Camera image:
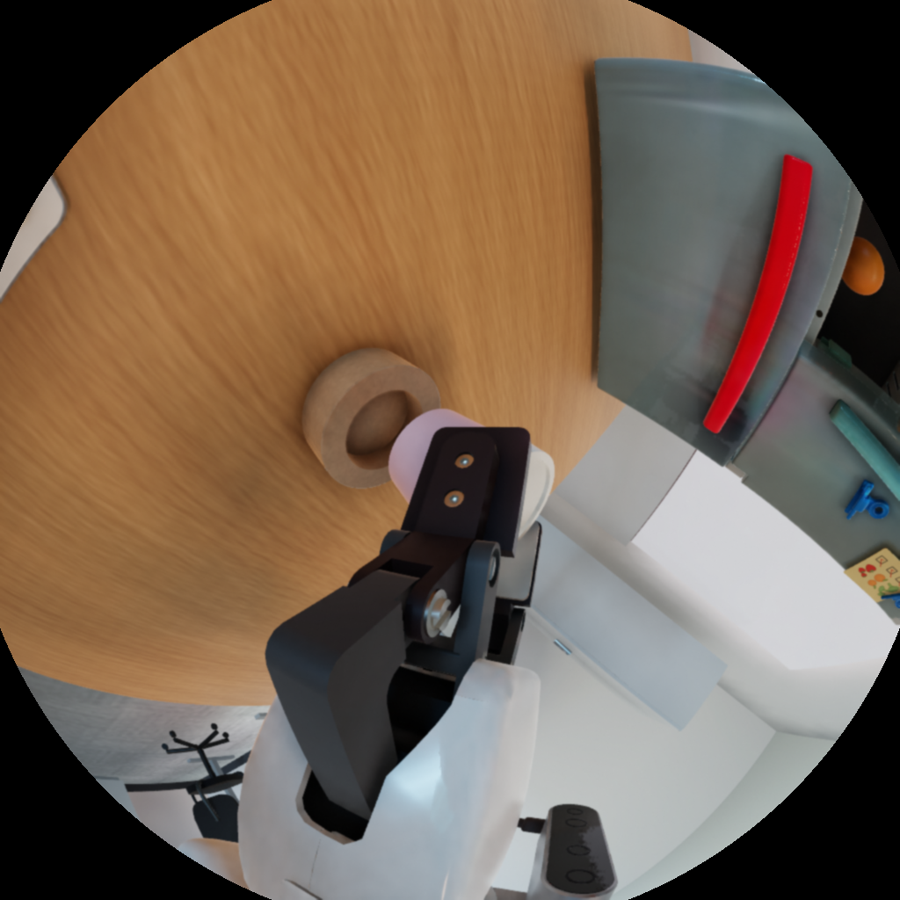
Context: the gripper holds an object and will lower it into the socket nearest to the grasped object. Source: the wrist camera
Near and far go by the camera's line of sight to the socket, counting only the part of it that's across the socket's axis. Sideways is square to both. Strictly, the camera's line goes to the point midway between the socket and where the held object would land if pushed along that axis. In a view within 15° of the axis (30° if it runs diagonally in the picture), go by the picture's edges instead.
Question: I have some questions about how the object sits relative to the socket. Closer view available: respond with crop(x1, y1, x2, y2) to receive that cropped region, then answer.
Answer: crop(340, 320, 530, 510)
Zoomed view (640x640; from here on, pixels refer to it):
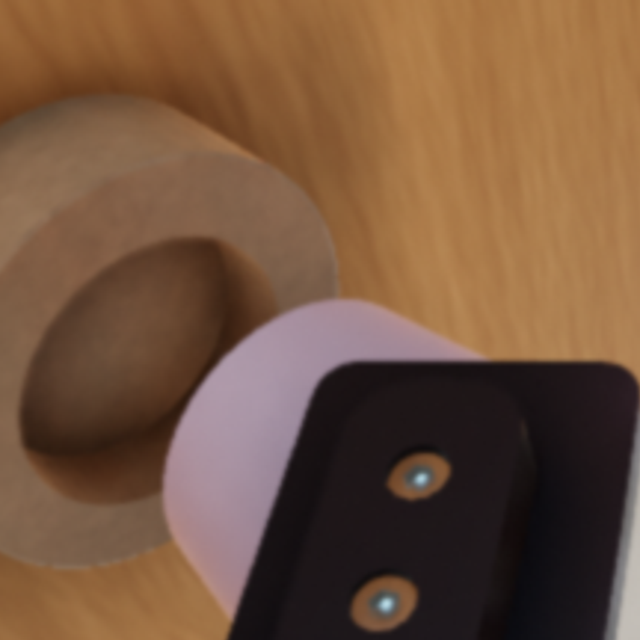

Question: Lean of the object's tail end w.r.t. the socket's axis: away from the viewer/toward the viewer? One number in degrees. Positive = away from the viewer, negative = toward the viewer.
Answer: -6

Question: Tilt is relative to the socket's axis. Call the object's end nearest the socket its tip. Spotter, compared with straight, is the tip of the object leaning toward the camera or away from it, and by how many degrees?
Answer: Away from the camera, 6°

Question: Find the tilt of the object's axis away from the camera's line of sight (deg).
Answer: 48

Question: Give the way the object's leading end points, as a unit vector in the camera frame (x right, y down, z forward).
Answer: [-0.61, -0.48, 0.63]

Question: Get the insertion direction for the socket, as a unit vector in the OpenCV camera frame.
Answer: [-0.65, -0.52, 0.56]

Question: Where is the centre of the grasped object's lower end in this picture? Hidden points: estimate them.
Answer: (303, 446)

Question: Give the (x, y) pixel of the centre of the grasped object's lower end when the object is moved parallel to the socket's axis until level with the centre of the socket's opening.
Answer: (175, 336)

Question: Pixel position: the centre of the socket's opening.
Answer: (156, 377)

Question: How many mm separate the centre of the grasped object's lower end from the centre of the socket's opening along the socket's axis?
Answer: 32.4 mm

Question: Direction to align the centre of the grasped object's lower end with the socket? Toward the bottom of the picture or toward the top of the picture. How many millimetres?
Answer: 6.8 mm down

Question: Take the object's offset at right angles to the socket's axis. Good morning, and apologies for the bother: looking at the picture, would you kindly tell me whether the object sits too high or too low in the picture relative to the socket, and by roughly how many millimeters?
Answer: Too high, by 6.8 mm

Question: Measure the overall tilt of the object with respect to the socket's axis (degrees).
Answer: 6
